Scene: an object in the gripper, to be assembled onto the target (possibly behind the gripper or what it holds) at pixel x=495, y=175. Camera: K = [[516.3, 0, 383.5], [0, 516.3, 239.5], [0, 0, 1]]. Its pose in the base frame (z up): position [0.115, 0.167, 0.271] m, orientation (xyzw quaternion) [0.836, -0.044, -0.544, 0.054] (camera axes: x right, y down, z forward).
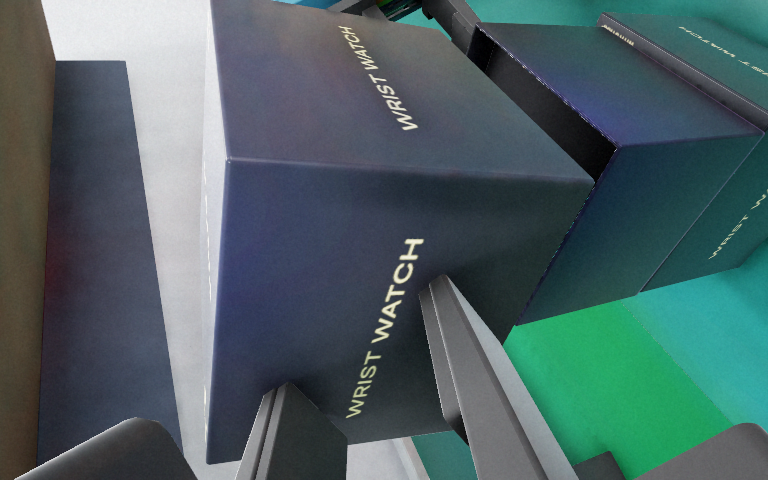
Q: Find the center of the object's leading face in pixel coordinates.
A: (446, 222)
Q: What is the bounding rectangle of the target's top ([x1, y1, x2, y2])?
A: [422, 19, 624, 329]
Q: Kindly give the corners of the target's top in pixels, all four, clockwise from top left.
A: (474, 19), (624, 145), (515, 329), (422, 192)
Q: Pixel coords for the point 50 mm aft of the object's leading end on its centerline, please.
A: (291, 219)
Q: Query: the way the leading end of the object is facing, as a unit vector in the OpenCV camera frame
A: [0.93, 0.01, 0.36]
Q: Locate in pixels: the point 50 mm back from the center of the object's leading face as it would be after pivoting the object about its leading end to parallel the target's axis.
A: (295, 244)
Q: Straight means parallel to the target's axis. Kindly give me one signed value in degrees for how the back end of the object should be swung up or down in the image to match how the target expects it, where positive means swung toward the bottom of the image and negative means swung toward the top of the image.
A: +8°
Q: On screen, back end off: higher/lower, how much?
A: Higher, 8°
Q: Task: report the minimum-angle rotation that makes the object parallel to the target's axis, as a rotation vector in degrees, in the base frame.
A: [8, 3, 0]
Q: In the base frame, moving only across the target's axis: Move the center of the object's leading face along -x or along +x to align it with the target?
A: -x
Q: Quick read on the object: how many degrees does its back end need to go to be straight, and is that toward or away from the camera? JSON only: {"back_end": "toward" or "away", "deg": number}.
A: {"back_end": "toward", "deg": 3}
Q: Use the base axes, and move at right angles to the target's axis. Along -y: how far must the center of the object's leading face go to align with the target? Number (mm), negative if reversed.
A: -15.1
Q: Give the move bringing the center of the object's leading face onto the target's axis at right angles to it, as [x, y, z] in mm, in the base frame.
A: [-28.3, 15.1, 0.0]
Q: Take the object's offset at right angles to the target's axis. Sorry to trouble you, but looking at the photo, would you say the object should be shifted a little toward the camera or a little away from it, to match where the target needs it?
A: away
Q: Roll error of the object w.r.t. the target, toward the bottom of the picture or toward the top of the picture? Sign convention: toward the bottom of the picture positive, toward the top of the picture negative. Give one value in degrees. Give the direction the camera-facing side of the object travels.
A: -4
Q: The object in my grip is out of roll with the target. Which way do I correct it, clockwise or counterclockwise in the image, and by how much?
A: Clockwise, by 4°.
